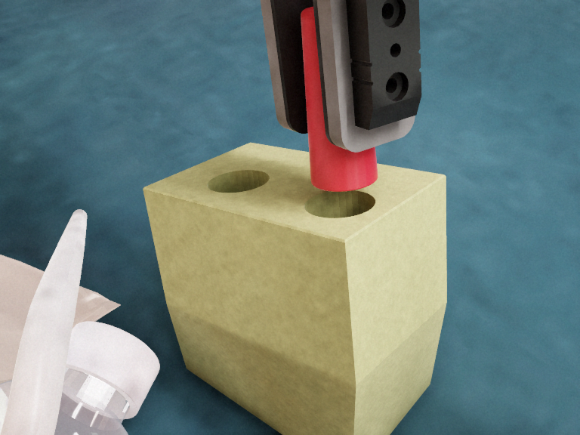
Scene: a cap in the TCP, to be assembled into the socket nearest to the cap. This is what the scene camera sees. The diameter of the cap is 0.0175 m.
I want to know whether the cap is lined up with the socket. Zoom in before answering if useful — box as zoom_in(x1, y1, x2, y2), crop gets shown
zoom_in(250, 90, 410, 250)
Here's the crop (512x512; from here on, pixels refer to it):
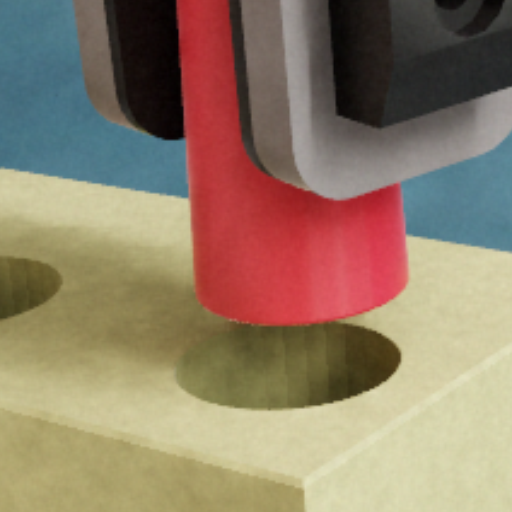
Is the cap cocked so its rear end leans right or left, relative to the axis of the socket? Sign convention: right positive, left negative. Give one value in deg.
0
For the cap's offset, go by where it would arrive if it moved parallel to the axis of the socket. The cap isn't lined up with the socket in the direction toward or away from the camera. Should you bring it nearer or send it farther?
Nearer
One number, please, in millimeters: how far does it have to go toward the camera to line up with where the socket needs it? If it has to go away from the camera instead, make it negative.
+4 mm
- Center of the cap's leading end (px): (302,286)
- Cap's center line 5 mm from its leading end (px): (297,228)
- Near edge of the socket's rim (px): (290,409)
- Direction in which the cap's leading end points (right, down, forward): [0.11, 0.91, 0.40]
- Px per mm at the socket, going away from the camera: 4.7
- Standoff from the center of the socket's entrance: 5 mm
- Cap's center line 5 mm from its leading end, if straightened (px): (297,228)
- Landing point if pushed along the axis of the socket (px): (306,344)
